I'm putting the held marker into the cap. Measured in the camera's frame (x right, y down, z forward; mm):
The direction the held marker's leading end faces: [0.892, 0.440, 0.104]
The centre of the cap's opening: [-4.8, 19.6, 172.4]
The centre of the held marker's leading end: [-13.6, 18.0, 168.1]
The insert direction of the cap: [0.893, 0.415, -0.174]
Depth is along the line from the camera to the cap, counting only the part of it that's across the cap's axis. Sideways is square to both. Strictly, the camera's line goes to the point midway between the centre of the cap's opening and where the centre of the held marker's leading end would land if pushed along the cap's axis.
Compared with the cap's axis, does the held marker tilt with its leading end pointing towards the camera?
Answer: No

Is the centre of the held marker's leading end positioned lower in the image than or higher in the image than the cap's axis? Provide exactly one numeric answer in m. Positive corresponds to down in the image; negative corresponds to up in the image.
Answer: 0.0029

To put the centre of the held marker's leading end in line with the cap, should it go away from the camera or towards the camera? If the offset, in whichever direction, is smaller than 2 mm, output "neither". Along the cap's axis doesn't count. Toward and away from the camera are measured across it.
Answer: Away
